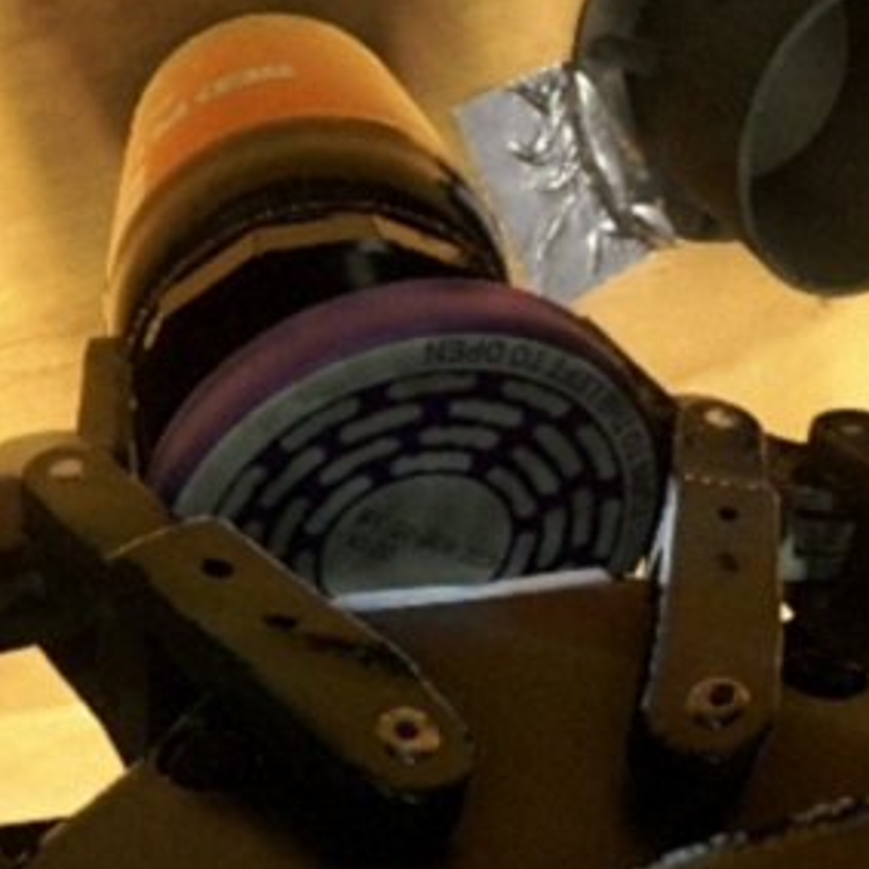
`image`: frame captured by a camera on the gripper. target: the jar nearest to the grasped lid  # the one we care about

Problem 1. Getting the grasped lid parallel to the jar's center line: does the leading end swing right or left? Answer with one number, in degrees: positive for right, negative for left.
3
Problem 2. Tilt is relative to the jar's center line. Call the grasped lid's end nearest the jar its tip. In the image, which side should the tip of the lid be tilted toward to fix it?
Right
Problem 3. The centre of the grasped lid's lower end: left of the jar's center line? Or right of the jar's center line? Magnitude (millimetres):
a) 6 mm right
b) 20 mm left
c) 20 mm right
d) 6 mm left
a
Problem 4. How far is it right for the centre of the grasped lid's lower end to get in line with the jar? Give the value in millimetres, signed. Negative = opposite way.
-6
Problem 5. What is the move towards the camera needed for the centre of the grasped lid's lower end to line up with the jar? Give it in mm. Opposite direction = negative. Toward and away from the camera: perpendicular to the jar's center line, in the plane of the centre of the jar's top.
2
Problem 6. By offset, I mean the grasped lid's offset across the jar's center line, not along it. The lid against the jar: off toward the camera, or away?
away
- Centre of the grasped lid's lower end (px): (403, 514)
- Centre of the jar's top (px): (337, 430)
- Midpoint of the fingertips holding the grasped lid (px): (333, 362)
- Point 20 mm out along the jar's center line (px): (355, 520)
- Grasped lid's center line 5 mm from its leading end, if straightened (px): (410, 540)
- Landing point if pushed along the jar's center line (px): (381, 432)
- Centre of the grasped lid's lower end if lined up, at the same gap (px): (354, 513)
